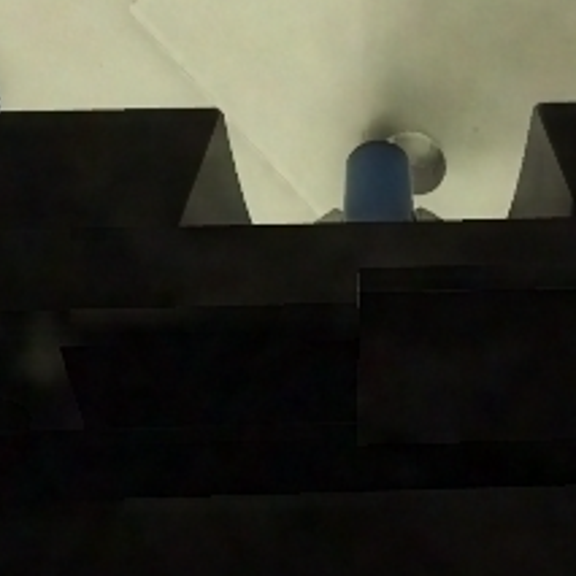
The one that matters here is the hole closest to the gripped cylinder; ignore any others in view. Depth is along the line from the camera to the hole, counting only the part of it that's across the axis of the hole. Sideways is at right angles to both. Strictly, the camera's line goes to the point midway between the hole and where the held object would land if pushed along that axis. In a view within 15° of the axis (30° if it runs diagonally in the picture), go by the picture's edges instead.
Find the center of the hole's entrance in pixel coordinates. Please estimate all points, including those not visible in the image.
[412, 163]
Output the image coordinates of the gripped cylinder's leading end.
[377, 166]
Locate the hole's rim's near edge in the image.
[425, 136]
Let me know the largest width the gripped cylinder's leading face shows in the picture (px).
65 px
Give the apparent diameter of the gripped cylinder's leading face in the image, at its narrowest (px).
56 px
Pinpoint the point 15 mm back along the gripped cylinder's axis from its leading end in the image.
[378, 208]
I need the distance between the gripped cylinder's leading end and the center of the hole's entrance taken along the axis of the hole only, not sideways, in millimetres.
3.6 mm
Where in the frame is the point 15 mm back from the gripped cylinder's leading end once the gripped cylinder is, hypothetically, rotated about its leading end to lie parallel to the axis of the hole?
[361, 199]
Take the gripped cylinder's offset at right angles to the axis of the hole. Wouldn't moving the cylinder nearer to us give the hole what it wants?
Yes
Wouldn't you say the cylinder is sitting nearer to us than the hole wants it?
No
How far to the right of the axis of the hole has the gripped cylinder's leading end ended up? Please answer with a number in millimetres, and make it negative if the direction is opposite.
-7.5
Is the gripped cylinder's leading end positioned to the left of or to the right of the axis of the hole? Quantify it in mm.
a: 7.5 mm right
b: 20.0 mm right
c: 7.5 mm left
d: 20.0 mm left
c
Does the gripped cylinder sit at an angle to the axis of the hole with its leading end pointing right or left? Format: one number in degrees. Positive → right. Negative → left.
-17
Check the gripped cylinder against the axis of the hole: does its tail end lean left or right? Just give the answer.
Right
